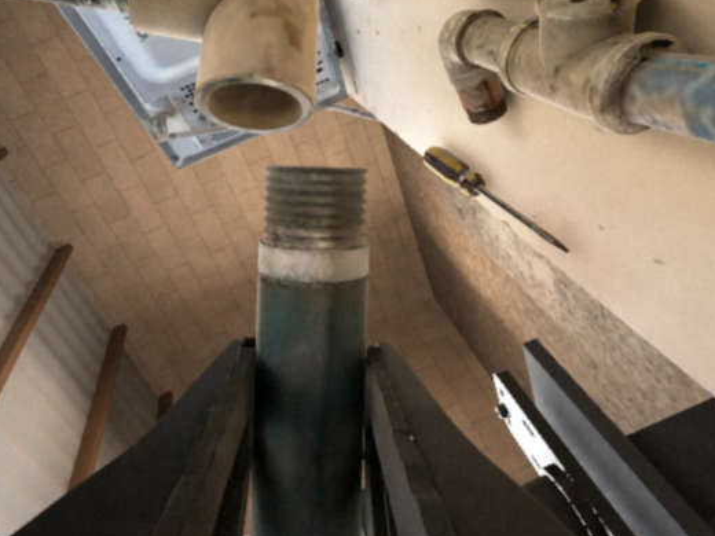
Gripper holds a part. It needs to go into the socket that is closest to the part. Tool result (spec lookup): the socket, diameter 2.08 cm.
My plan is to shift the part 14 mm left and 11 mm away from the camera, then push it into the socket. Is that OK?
Not yet. Tilt the part's back end 2.1° left and 20.9° toward the camera, pivoting on its leading end. Then make that move, and guide it straight in.
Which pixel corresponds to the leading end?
[316, 167]
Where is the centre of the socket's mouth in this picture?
[254, 108]
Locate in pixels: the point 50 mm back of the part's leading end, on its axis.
[308, 425]
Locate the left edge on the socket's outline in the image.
[207, 105]
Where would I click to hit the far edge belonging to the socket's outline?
[255, 129]
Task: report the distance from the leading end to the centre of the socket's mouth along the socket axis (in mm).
18 mm
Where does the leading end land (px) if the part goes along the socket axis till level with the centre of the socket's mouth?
[319, 87]
